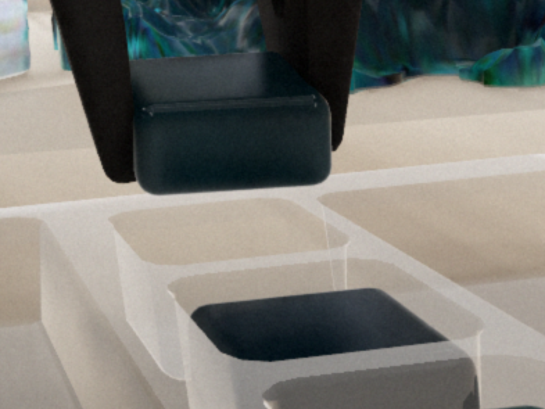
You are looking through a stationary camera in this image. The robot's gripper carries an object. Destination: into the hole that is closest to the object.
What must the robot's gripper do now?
Tilt the object's top 2 degrees left and 8 degrees away from the camera, pivoting on its lower end. Turn it 6 degrees counterclockwise, as seen from its top. Move the object 2.3 mm away from the camera. Then guide it straight in.

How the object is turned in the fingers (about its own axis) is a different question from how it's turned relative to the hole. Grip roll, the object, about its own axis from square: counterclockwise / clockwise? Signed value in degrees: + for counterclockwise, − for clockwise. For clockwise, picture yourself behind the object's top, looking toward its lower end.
2

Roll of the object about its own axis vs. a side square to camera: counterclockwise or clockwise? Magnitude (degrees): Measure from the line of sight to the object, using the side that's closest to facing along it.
Counterclockwise, 11 degrees
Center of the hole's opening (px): (222, 228)
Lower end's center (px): (218, 162)
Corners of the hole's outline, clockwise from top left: (105, 214), (281, 195), (359, 244), (151, 267)
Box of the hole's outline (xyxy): [105, 195, 359, 267]
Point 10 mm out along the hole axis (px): (215, 139)
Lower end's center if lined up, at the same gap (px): (216, 158)
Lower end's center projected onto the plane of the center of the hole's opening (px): (223, 233)
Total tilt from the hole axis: 9 degrees
